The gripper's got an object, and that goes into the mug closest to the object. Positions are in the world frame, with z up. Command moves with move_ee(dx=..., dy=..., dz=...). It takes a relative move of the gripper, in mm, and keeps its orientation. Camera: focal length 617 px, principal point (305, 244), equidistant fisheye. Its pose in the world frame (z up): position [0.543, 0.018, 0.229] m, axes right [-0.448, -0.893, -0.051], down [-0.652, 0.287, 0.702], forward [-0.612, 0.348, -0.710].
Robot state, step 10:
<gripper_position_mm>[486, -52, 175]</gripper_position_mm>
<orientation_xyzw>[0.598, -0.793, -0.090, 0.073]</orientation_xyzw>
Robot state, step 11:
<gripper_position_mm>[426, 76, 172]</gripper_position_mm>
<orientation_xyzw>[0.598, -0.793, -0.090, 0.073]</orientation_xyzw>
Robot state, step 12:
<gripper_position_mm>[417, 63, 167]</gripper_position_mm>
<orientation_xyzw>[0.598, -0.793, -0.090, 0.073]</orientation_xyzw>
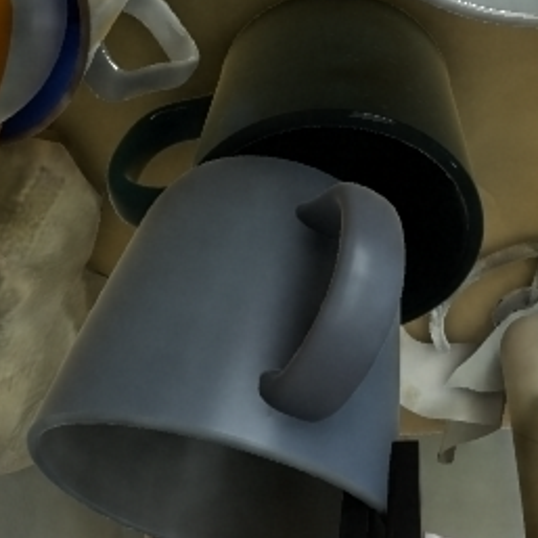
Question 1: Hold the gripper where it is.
move_ee(dx=0, dy=0, dz=0)
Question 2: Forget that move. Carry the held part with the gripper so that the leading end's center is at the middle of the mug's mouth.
move_ee(dx=-9, dy=-16, dz=-4)
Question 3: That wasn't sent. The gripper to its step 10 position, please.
move_ee(dx=69, dy=-115, dz=8)
